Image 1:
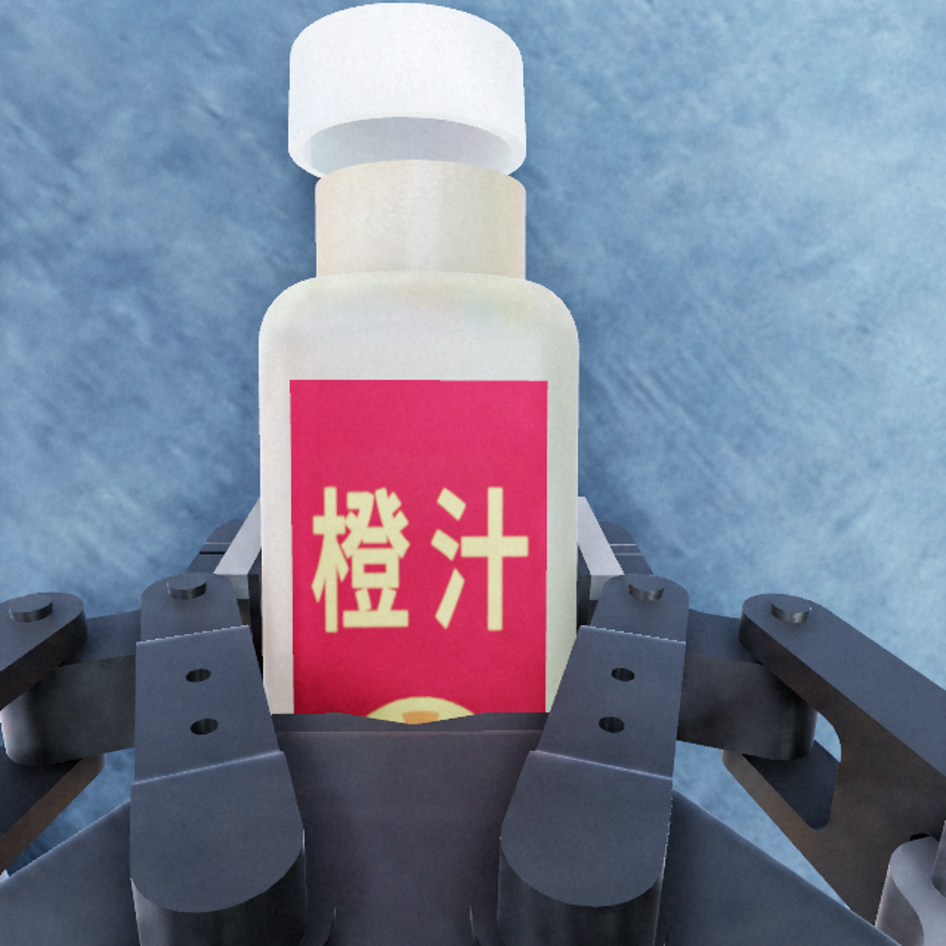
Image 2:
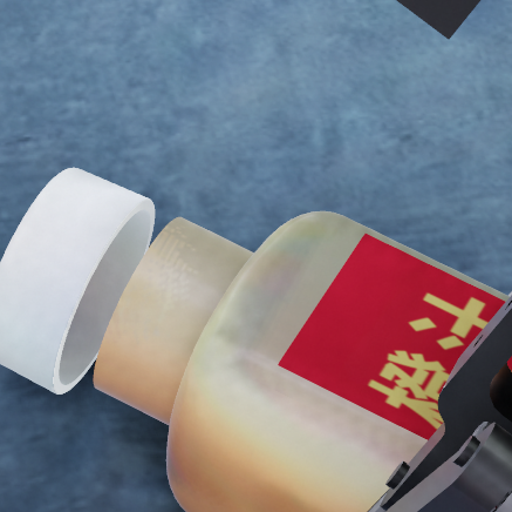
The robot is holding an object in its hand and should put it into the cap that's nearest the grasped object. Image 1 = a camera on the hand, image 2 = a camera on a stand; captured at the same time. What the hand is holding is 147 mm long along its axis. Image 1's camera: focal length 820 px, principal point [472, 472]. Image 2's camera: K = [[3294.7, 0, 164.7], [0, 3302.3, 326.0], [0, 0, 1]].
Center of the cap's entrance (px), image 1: [408, 157]
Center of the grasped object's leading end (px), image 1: [421, 193]
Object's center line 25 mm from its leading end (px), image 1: [421, 343]
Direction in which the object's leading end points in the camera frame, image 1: [0.00, -1.00, -0.06]
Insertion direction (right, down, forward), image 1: [-0.01, -1.00, -0.04]
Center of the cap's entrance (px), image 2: [105, 297]
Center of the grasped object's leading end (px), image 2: [139, 303]
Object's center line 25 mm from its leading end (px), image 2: [260, 363]
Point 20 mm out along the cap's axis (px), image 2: [202, 343]
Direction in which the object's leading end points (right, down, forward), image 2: [-0.88, -0.44, 0.19]
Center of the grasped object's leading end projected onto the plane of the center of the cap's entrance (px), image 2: [110, 289]
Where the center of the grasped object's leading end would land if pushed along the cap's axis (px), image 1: [420, 157]
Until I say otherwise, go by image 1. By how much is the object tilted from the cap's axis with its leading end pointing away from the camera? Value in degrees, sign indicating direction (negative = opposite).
-1
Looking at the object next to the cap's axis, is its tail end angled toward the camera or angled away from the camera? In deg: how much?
1 degree away
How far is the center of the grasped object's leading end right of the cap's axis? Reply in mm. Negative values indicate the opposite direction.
+2
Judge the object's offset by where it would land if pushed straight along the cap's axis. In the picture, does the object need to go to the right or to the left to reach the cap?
It needs to go to the left.
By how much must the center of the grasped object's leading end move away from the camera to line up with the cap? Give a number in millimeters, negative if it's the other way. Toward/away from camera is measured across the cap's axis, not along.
0
